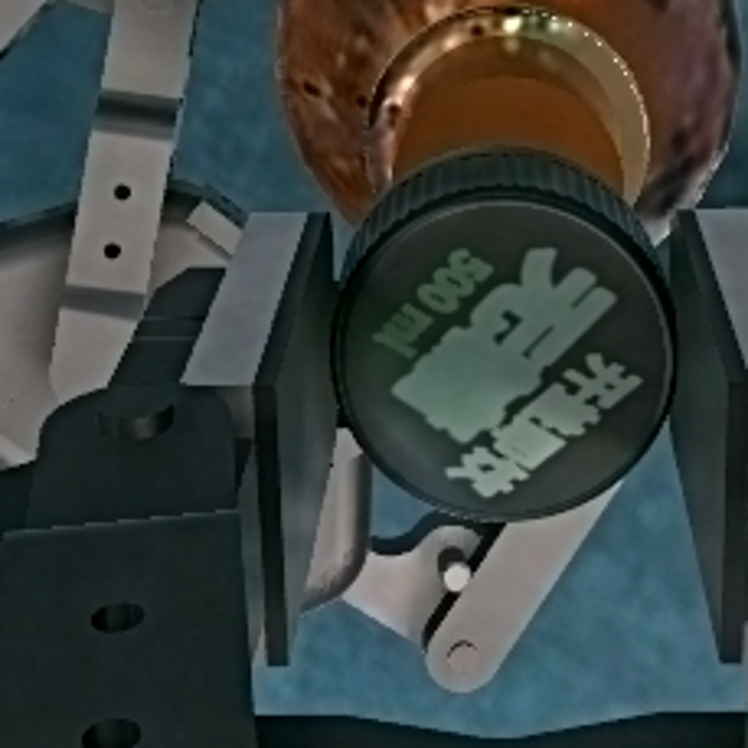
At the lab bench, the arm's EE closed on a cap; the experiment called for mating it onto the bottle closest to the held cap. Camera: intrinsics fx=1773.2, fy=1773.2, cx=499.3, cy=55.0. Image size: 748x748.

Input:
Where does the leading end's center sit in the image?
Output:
[501, 303]

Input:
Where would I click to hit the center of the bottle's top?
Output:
[507, 188]

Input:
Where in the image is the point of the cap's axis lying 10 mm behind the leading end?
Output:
[500, 336]

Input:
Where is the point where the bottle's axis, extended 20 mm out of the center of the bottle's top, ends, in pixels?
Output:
[501, 259]

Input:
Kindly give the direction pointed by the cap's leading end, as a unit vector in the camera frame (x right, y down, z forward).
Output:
[0.00, -0.16, 0.99]

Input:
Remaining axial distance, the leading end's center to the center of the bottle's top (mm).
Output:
25 mm

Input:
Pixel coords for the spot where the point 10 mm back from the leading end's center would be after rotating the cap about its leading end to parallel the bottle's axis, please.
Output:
[497, 349]

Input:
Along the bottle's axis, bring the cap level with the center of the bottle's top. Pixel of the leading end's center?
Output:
[508, 210]

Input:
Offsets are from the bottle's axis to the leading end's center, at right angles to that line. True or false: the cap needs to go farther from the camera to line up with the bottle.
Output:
False

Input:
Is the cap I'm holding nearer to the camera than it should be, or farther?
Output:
It's farther than it should be.

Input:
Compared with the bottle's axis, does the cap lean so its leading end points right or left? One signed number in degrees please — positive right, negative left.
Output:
-1

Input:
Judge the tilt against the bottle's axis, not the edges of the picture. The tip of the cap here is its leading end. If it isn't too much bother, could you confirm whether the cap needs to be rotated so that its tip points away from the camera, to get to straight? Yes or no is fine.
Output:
No

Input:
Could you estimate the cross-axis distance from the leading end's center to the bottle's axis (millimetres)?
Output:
3 mm
